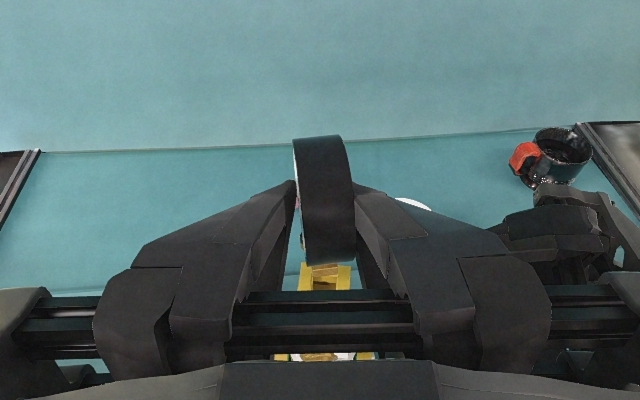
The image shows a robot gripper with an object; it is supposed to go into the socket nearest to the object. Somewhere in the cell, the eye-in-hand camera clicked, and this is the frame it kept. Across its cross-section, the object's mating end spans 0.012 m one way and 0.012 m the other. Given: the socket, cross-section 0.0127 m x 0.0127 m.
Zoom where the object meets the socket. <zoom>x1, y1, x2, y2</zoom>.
<zoom>260, 190, 400, 330</zoom>
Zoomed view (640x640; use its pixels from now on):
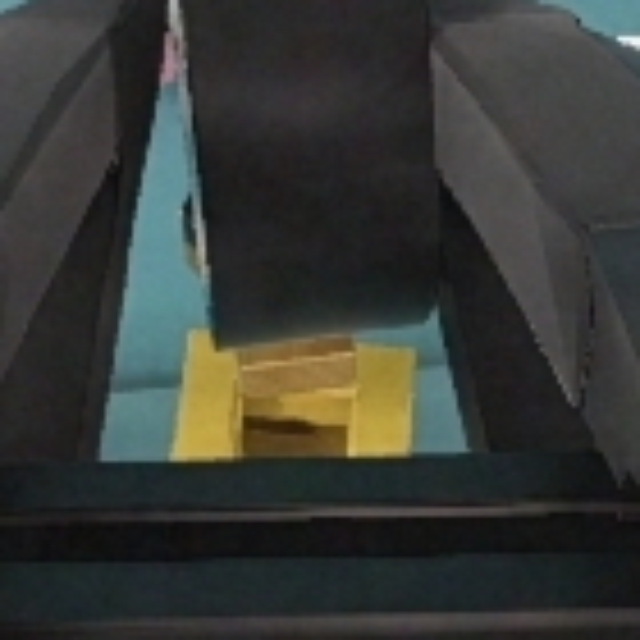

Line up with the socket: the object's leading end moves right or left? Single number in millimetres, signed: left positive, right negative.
-0.3

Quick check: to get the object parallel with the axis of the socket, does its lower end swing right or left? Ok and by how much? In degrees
Left, 1°

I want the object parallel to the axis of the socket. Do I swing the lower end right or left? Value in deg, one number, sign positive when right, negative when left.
-1

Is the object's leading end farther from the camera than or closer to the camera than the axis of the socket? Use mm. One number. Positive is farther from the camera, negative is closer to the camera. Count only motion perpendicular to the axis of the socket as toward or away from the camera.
+4.0

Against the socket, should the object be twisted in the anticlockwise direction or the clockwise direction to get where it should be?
clockwise

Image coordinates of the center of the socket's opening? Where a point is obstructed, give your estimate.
[291, 439]

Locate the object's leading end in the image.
[290, 353]

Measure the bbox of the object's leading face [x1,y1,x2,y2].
[233, 303, 349, 405]

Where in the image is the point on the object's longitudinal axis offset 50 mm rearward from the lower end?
[283, 51]

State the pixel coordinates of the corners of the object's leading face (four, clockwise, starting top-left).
[233, 316], [333, 303], [349, 391], [246, 405]

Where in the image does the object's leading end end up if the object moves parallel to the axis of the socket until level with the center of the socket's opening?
[289, 407]

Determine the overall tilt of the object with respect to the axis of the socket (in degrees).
2°
